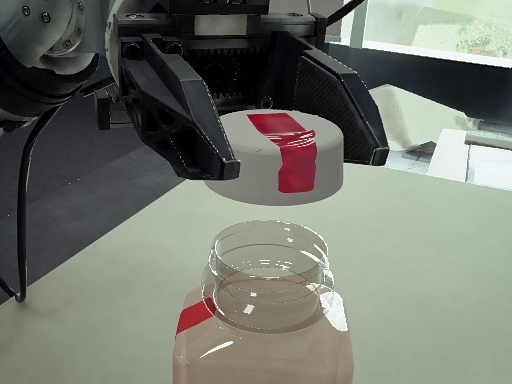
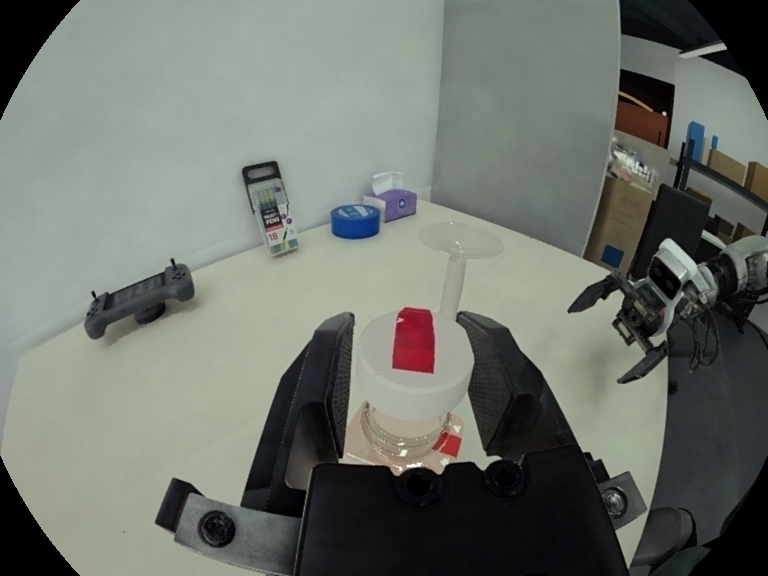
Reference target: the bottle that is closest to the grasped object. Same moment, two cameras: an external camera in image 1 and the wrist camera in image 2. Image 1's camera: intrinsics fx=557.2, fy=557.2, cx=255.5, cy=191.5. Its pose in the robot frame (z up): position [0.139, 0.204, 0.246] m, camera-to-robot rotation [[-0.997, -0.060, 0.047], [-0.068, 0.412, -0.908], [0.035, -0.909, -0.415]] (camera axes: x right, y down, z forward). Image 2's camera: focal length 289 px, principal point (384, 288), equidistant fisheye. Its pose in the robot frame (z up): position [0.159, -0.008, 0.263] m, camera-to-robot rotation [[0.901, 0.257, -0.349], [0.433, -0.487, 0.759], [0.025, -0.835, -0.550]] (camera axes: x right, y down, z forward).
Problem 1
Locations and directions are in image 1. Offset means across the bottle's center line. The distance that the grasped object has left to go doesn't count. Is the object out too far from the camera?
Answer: Yes

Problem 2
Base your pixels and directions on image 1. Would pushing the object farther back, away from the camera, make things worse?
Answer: Yes
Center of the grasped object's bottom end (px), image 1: (272, 176)
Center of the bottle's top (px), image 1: (269, 245)
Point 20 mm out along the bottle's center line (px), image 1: (272, 185)
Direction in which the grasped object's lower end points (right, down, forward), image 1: [-0.03, 0.91, 0.41]
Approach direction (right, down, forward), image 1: [-0.04, 0.91, 0.42]
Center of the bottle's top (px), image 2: (409, 402)
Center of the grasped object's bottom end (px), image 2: (413, 372)
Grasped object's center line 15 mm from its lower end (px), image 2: (417, 342)
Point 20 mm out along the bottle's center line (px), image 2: (413, 372)
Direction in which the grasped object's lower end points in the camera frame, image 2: [-0.02, 0.83, 0.56]
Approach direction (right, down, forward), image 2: [-0.02, 0.83, 0.55]
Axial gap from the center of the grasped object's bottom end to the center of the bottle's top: 22.0 mm
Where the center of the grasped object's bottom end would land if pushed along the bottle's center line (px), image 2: (408, 406)
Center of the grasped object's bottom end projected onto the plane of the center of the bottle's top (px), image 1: (268, 243)
